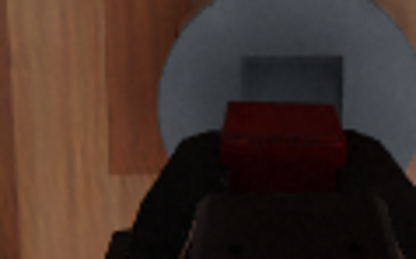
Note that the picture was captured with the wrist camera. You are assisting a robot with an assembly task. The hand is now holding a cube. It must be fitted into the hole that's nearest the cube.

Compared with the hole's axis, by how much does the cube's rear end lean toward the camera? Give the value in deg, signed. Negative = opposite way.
7.8
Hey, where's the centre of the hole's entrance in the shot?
(291, 108)
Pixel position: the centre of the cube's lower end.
(279, 157)
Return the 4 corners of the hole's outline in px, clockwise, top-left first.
(239, 56), (343, 55), (342, 159), (240, 160)
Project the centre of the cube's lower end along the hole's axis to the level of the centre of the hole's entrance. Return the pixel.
(277, 114)
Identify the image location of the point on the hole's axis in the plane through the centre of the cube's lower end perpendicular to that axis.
(295, 150)
